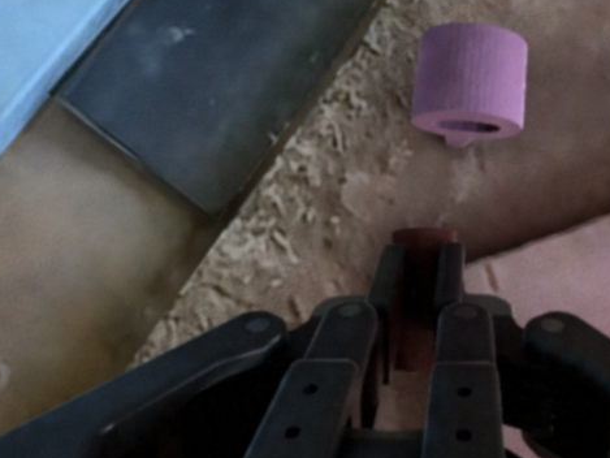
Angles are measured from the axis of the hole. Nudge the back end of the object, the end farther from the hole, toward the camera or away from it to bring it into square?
Away from it
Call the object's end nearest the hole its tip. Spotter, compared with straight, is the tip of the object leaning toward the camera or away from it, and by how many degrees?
Away from the camera, 3°
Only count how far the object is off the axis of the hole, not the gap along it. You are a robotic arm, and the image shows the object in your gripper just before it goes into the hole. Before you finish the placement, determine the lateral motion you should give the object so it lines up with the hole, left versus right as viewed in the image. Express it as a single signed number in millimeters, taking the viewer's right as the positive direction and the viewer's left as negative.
+10.7 mm
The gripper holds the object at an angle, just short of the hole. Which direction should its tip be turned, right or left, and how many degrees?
Right, 5 degrees
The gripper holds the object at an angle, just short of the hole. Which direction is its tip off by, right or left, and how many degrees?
Left, 5 degrees
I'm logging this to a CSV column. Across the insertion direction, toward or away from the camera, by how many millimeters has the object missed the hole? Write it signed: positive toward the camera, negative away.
7.0
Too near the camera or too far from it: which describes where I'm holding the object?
Too near the camera.
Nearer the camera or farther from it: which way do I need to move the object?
Farther from it.
